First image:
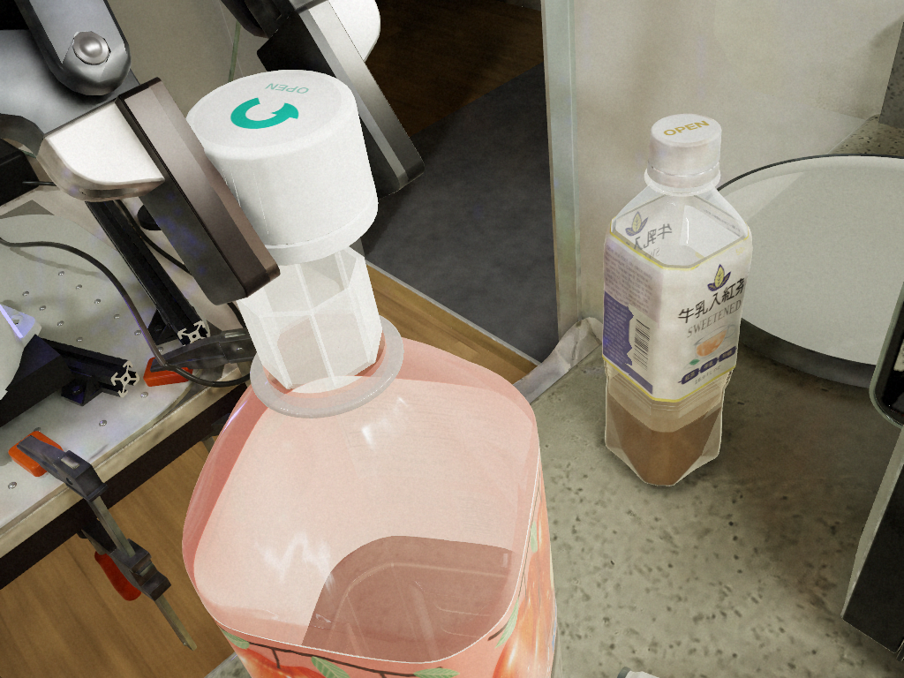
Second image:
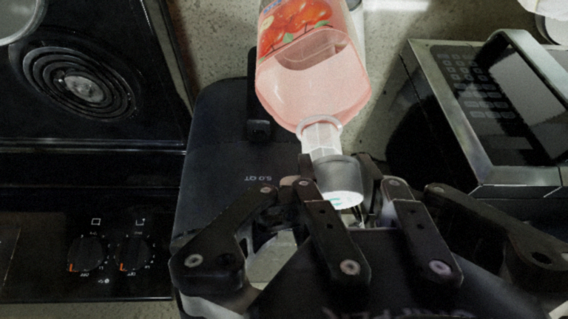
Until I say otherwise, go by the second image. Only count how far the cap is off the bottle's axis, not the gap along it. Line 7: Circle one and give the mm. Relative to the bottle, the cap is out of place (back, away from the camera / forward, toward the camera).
Forward, toward the camera, 2.4 mm
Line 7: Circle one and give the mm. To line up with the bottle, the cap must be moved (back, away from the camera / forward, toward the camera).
Back, away from the camera, 2.4 mm
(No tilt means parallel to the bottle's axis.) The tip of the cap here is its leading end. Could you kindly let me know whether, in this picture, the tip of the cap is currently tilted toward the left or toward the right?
The tip is tilted toward the right.
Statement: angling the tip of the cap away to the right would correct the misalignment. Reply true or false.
false
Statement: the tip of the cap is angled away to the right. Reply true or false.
true
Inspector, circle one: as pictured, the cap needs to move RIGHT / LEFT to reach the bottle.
Left
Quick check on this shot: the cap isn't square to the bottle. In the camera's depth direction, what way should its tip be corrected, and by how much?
Away from the camera, 4°
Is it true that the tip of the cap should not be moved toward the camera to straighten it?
Yes
